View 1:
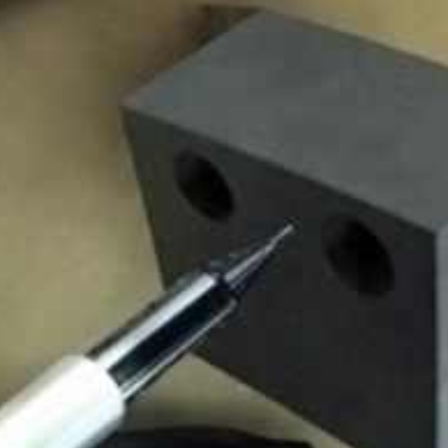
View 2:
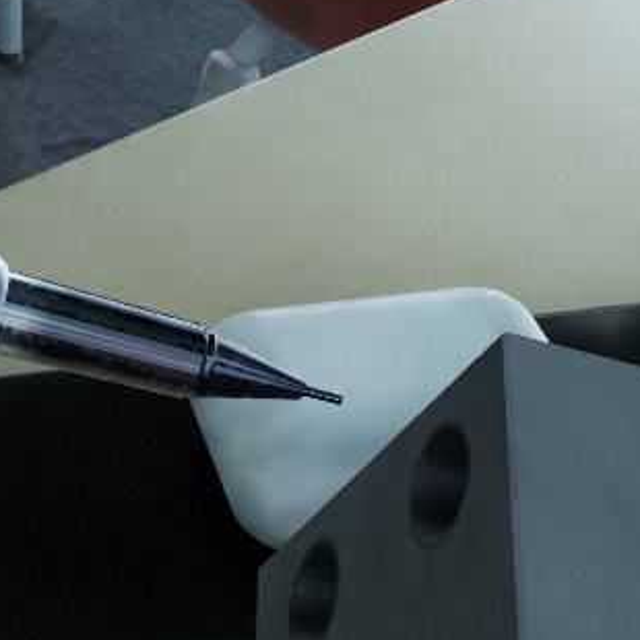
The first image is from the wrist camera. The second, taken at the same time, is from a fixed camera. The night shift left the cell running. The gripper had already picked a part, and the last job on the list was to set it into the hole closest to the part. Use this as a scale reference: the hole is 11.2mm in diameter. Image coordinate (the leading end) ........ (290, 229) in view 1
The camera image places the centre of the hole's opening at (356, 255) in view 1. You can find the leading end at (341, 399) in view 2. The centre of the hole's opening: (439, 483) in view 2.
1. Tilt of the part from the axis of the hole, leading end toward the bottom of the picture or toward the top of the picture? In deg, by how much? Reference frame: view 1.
up, 1°
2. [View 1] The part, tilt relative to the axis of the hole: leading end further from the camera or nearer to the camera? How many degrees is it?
further, 1°
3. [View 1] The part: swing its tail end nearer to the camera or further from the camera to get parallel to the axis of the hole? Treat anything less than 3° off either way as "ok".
ok
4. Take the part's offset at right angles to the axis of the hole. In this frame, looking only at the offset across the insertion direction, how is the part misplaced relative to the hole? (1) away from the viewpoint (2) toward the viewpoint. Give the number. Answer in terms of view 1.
2
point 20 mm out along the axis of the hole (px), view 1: (257, 338)
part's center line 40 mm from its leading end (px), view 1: (61, 417)
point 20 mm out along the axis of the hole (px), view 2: (242, 441)
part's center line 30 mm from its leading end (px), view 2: (38, 321)
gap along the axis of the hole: 8.9 mm
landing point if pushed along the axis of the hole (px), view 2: (423, 418)
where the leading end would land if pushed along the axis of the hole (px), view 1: (334, 195)
